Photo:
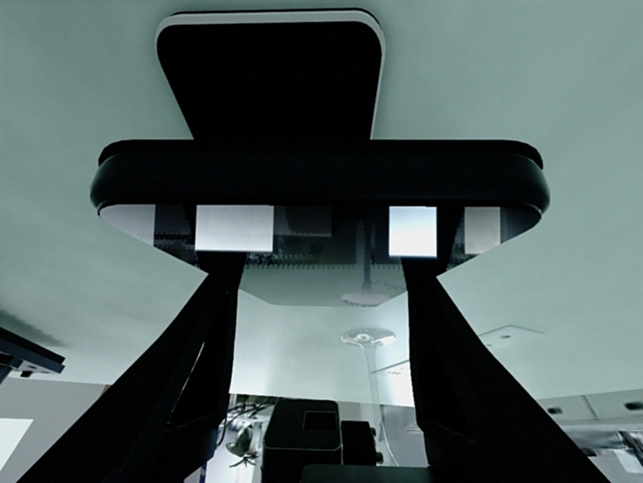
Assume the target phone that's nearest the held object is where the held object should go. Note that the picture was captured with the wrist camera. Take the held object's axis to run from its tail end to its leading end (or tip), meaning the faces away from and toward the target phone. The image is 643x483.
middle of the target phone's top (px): (293, 218)
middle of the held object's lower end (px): (322, 266)
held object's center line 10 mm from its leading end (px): (321, 287)
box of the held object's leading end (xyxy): [65, 138, 577, 293]
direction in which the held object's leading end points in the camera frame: [0.02, -0.93, 0.36]
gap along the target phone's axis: 26.5 mm
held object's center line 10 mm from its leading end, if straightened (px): (321, 285)
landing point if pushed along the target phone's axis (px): (323, 225)
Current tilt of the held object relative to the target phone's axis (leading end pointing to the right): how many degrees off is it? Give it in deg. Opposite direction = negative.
-2
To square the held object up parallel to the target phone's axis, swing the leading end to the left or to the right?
right
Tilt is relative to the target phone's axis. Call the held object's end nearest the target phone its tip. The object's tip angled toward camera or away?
toward
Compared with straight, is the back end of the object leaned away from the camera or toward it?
Away from the camera
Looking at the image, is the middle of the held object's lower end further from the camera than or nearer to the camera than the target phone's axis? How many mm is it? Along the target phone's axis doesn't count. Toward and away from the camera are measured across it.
further, 3.5 mm
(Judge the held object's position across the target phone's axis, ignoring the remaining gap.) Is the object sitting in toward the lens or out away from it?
out
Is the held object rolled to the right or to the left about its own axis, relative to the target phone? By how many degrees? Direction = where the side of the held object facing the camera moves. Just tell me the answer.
0°
